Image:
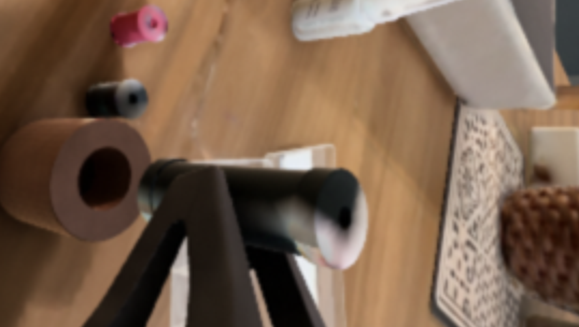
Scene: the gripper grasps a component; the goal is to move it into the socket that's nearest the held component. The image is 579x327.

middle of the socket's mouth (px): (105, 178)
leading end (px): (163, 192)
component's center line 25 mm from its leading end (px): (221, 200)
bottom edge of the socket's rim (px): (99, 210)
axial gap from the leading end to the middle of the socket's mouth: 33.6 mm
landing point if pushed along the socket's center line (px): (104, 183)
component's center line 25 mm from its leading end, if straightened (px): (222, 200)
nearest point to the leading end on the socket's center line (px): (165, 186)
